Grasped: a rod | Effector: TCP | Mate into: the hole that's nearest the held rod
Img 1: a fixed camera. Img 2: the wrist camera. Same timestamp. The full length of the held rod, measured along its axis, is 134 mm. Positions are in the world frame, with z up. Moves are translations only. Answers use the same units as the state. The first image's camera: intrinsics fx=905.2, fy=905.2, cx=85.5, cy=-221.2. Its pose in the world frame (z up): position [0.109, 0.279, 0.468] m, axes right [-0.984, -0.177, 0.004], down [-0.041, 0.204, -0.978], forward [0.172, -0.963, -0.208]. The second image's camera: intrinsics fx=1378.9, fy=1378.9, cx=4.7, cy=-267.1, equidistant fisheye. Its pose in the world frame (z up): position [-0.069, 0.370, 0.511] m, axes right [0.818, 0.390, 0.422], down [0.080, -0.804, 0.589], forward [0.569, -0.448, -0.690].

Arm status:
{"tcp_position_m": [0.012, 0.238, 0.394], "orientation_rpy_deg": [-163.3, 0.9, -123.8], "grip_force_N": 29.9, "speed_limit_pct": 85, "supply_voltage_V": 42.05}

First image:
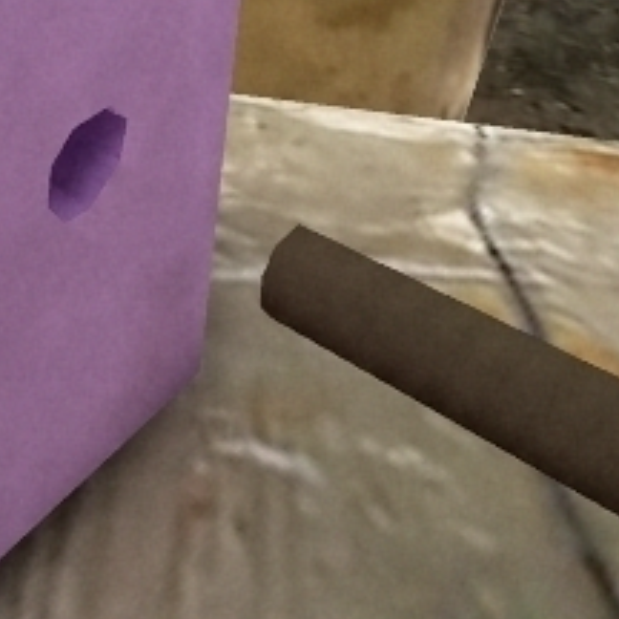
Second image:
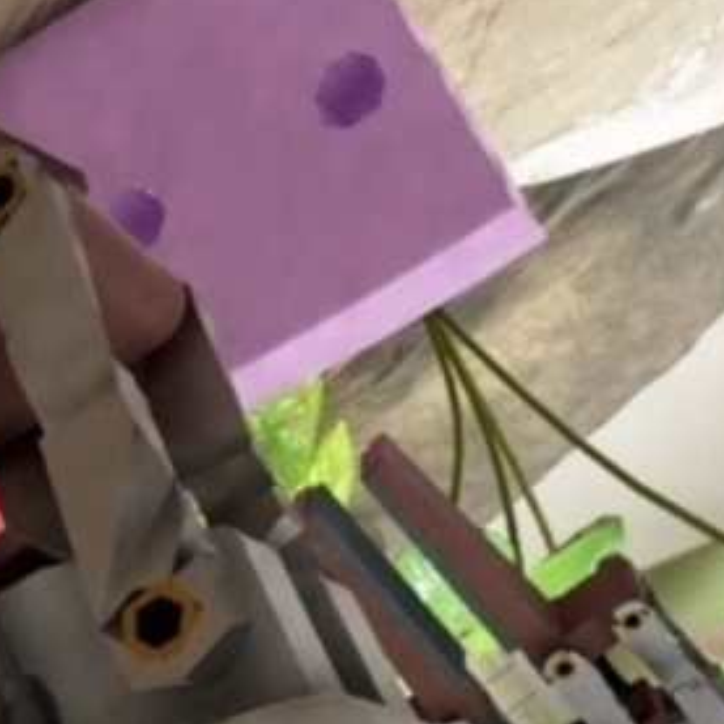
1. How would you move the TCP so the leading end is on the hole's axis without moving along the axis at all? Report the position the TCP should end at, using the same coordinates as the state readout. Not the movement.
[0.012, 0.238, 0.394]
